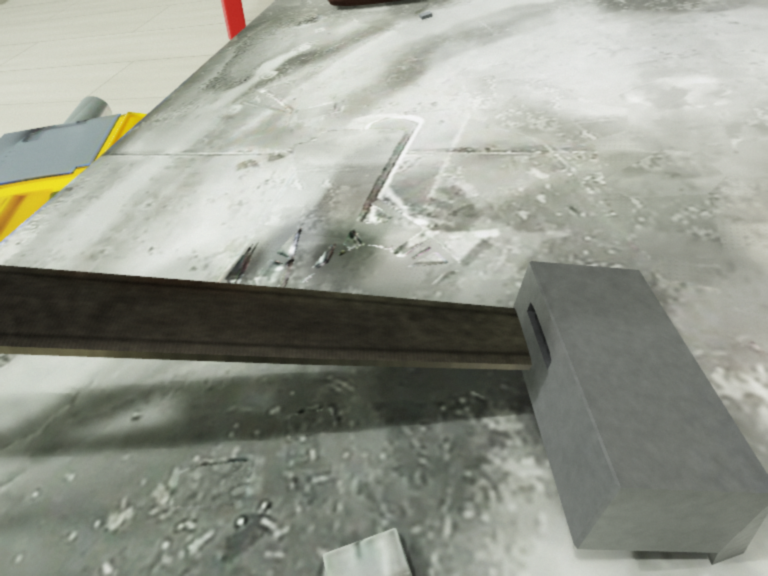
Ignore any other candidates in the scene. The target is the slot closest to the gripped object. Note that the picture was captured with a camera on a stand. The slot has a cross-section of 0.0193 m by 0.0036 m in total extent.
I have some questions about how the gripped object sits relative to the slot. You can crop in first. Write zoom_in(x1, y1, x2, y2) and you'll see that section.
zoom_in(240, 170, 620, 550)
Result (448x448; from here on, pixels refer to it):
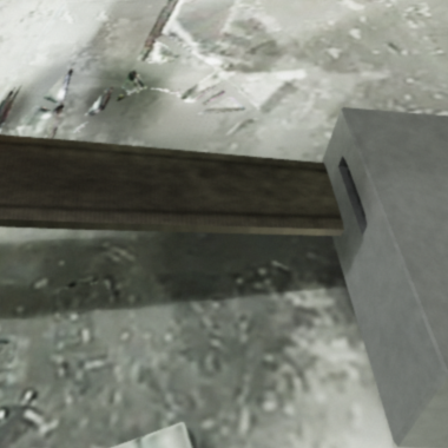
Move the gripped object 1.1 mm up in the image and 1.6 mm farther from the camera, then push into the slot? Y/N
No. Twist the gripped object 2.8° counterclockwise, as seen from its back end. Then make that move, and slide it straight in.
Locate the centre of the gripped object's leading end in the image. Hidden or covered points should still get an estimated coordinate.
[332, 197]
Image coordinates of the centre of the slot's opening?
[352, 192]
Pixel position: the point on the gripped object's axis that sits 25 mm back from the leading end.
[203, 188]
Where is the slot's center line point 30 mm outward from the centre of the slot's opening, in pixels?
[199, 182]
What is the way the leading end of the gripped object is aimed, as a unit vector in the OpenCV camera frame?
[0.99, 0.07, 0.12]
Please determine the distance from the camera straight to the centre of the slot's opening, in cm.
13.4 cm
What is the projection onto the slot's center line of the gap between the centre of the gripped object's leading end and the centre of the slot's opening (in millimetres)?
4.5
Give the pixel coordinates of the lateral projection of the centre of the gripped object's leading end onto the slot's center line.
[329, 191]
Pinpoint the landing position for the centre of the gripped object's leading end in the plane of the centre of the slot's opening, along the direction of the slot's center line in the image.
[355, 198]
